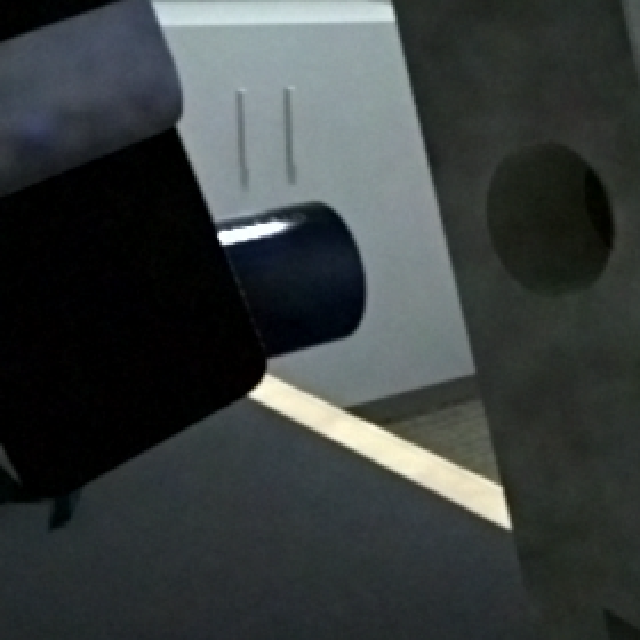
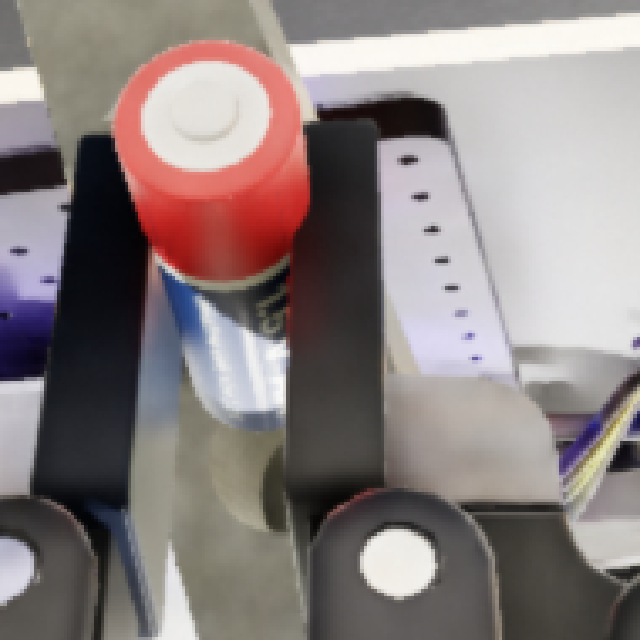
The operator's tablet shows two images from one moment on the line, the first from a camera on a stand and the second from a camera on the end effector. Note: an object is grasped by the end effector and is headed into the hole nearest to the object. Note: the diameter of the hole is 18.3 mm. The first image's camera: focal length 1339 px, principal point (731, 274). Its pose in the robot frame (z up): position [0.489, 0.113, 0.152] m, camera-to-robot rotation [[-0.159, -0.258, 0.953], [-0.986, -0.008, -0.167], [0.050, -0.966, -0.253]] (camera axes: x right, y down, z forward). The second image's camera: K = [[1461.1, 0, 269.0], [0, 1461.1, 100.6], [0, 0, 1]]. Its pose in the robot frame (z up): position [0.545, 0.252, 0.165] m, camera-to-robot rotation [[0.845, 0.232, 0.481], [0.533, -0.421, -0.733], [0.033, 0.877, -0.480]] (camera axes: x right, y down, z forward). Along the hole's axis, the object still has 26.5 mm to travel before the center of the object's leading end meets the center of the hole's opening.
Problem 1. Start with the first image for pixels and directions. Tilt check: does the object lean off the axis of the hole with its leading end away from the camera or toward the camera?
toward
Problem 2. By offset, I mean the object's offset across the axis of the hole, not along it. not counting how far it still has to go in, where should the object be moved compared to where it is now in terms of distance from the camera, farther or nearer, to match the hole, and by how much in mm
nearer, 6 mm
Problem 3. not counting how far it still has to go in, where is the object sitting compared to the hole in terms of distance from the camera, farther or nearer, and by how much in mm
farther, 6 mm
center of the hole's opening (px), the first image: (548, 220)
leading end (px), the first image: (334, 268)
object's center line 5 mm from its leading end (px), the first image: (288, 279)
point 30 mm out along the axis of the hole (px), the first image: (352, 271)
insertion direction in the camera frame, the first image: [0.50, -0.19, 0.84]
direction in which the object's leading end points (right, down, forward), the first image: [0.70, -0.21, 0.68]
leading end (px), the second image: (260, 368)
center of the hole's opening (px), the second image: (282, 453)
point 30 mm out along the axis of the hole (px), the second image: (191, 380)
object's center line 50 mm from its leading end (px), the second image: (205, 111)
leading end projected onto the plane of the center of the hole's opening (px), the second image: (331, 434)
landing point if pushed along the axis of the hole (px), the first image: (505, 225)
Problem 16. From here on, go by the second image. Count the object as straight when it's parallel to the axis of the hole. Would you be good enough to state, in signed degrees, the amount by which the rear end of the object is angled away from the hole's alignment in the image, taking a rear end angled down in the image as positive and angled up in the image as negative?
-4°
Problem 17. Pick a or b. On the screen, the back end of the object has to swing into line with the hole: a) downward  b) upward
a
